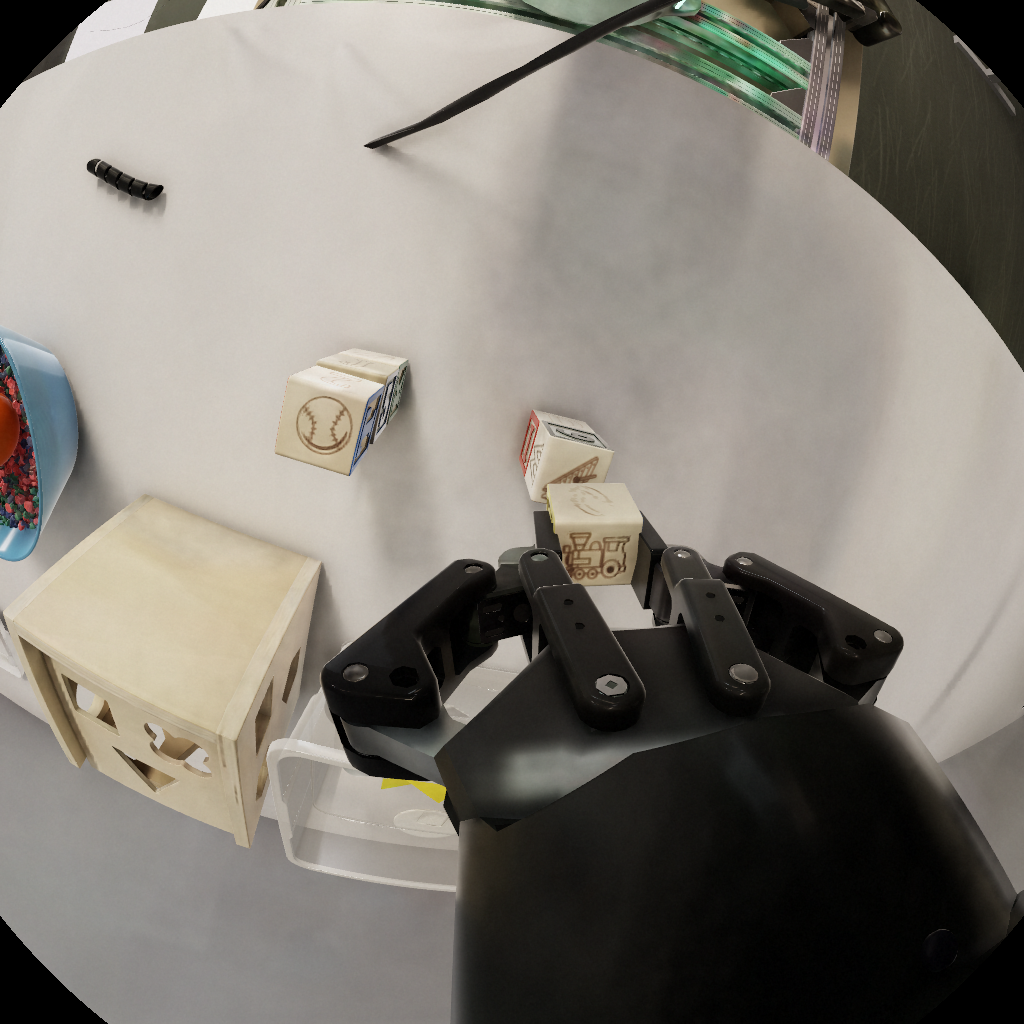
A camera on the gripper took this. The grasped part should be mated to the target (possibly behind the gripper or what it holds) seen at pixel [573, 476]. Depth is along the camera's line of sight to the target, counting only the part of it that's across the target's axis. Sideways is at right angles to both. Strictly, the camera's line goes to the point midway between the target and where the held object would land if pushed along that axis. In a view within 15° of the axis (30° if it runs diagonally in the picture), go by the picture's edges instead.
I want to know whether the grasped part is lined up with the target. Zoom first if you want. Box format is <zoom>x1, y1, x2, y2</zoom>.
<zoom>460, 400, 650, 590</zoom>
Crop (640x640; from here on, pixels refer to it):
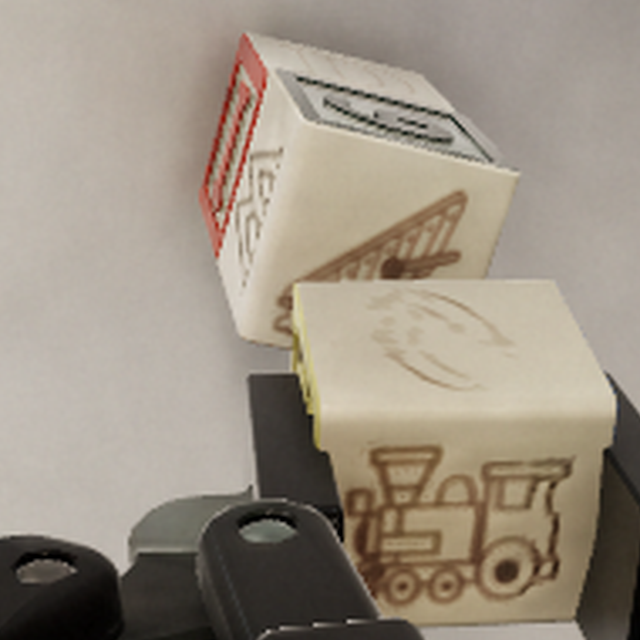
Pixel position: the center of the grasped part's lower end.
(416, 384)
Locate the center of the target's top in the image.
(382, 258)
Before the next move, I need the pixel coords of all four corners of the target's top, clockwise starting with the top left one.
(304, 118), (525, 174), (452, 386), (238, 342)
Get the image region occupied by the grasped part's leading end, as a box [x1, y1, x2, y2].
[286, 274, 552, 487]
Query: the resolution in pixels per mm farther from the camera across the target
7.1
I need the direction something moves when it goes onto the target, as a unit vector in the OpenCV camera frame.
[-0.08, -0.42, 0.90]
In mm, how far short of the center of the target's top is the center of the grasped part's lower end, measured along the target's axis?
21.7 mm
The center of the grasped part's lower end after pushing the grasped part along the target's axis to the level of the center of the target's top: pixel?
(379, 312)
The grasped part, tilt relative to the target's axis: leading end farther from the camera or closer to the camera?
closer
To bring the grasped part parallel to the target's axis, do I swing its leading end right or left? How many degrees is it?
5° left
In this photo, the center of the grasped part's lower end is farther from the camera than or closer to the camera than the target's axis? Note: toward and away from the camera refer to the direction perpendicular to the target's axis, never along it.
farther
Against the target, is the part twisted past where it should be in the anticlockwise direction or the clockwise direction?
anticlockwise
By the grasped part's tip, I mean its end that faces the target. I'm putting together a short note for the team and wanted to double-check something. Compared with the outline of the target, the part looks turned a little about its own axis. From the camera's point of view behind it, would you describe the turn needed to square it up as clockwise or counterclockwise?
Clockwise
